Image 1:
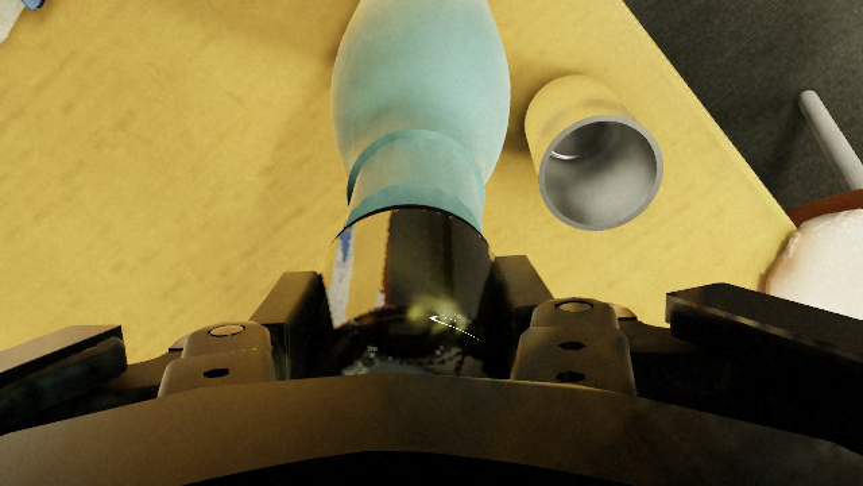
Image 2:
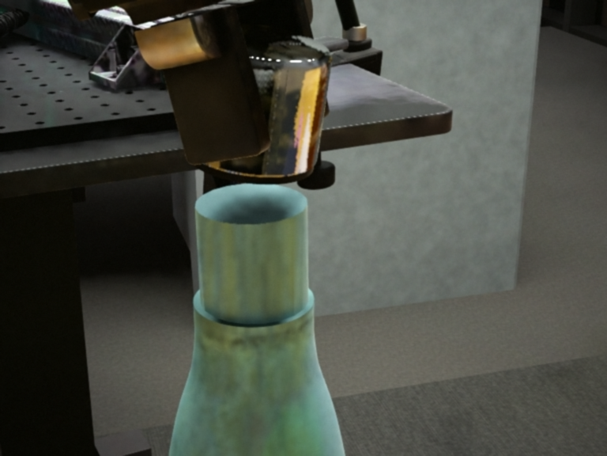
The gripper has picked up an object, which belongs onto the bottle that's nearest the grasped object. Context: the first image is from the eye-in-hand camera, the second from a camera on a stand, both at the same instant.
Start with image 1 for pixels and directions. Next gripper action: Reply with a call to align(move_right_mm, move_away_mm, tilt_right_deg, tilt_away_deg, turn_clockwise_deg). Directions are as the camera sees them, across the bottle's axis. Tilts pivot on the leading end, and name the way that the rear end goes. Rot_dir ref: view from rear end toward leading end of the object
align(0.2, 0.2, -1, -7, 0)
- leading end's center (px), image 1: [410, 277]
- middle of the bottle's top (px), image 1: [412, 250]
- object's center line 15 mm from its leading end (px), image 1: [409, 324]
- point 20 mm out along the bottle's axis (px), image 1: [409, 296]
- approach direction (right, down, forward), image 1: [0.00, -0.45, 0.89]
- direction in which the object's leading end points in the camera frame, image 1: [-0.01, -0.57, 0.82]
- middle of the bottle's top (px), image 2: [251, 202]
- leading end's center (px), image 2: [249, 160]
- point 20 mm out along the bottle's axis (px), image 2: [250, 134]
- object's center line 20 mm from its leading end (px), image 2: [257, 91]
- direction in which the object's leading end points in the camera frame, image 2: [-0.12, 0.90, 0.42]
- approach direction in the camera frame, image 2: [0.00, 0.92, 0.38]
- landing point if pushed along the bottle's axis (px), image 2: [250, 202]
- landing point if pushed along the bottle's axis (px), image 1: [411, 249]
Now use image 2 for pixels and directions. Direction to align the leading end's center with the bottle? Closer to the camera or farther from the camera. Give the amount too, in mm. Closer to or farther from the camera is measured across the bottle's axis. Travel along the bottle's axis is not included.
0.0 mm
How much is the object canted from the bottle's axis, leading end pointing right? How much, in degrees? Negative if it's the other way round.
-7
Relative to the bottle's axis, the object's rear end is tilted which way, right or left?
right
